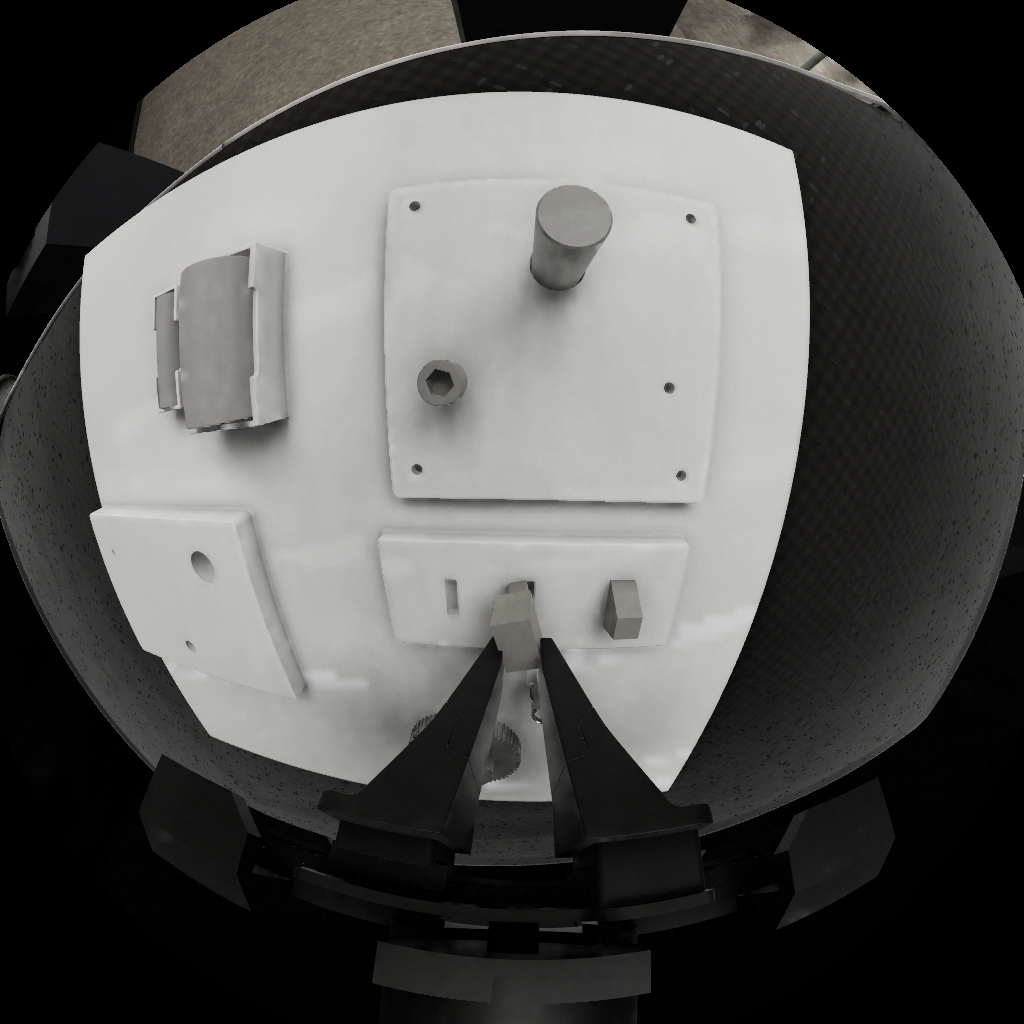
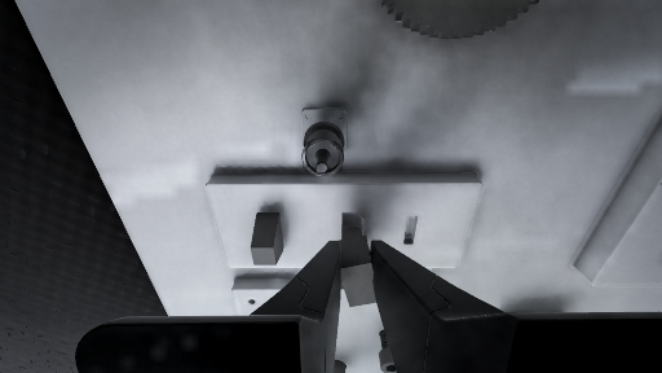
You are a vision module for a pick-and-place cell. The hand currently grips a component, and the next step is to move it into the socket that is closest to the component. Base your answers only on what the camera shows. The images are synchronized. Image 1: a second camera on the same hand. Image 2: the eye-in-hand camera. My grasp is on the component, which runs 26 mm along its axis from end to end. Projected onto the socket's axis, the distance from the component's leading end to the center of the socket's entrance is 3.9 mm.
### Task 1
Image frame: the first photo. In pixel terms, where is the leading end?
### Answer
[520, 600]

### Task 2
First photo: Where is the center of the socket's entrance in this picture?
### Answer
[521, 602]

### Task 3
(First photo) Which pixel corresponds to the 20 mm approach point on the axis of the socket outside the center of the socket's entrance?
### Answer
[520, 635]

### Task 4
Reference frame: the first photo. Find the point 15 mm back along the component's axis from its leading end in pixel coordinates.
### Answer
[518, 626]

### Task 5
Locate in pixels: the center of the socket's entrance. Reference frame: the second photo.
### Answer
[353, 229]

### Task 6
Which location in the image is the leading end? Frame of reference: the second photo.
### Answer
[354, 241]

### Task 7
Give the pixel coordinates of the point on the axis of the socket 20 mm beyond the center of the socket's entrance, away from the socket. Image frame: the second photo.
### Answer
[356, 261]

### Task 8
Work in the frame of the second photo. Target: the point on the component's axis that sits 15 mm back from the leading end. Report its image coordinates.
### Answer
[357, 265]

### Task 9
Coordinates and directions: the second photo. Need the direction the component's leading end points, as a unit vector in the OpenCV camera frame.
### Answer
[-0.01, -0.48, 0.88]

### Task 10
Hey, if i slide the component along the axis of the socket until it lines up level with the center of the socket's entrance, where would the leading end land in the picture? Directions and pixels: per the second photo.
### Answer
[353, 235]

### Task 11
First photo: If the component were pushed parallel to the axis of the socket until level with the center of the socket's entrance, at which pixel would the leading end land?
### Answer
[520, 594]

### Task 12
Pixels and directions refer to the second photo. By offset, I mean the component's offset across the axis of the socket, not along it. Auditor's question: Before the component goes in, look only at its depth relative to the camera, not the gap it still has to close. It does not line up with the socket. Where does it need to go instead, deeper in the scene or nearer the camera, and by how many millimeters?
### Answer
Nearer the camera, 3.7 mm

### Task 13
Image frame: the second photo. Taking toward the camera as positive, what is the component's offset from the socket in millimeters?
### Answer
-3.7 mm

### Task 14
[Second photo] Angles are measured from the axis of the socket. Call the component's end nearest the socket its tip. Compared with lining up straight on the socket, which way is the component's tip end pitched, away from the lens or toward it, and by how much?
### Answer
Away from the lens, 2°

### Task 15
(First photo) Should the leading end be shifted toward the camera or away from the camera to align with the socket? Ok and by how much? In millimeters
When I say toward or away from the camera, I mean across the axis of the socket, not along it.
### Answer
3.7 mm away

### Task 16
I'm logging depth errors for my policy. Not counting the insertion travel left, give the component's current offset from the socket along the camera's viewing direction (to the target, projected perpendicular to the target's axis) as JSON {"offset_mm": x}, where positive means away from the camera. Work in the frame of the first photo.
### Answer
{"offset_mm": -3.7}
